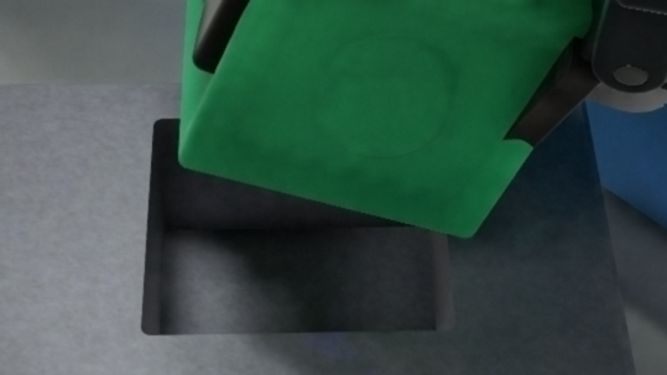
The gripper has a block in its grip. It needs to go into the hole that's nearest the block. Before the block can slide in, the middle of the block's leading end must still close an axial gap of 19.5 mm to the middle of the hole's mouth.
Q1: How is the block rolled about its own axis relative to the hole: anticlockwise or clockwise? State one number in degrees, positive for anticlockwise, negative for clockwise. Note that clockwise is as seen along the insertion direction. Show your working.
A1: Across its leading end, its midline runs from [181, 58] to [461, 134]
Matched to the hole, that would run from [181, 58] to [461, 134]
So it's rolled about 0°
Answer: 0

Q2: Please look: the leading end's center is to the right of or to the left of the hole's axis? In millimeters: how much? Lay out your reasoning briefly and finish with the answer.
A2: Leading end at [325, 97], hole at [297, 218]
Gap along the axis ≈ 19.5 mm
Pushed straight in, it lands at [325, 173]
Its miss has a component of 28.2 px to the right
Scale that way ≈ 5.32 px/mm
Offset = 28.2 / 5.32 = 5.3 mm
Answer: right, 5.3 mm

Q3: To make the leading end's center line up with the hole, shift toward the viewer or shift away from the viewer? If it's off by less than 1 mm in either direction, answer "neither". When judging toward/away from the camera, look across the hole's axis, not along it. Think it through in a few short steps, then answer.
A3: Leading end at [325, 97], hole at [297, 218]
Gap along the axis ≈ 19.5 mm
Pushed straight in, it lands at [325, 173]
Its miss has a component of 45.4 px away from the viewer
Scale that way ≈ 3.83 px/mm
Offset = 45.4 / 3.83 = 11.9 mm
Answer: toward

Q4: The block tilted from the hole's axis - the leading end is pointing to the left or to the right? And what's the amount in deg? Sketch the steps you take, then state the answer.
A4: Leading end at [325, 97]
20 mm back along its center line: [367, 20]
If it were straight, that would be at [326, 11]
The difference has a component of 41.3 px to the right
At about 5.78 px/mm, that's 41.3 / 5.78 = 7.1 mm
Its upper end leans asin(7.1 / 20) = 21° that way, so its leading end points to the left
Answer: left, 21°

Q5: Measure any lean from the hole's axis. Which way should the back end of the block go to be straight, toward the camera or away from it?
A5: Away from the camera, by 2°.

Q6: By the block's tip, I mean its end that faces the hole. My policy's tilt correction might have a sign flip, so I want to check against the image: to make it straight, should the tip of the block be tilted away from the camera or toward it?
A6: The tip should be tilted toward the camera.

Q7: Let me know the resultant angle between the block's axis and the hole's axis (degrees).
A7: 21°

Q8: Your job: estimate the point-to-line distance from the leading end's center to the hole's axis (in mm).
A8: 13.0 mm
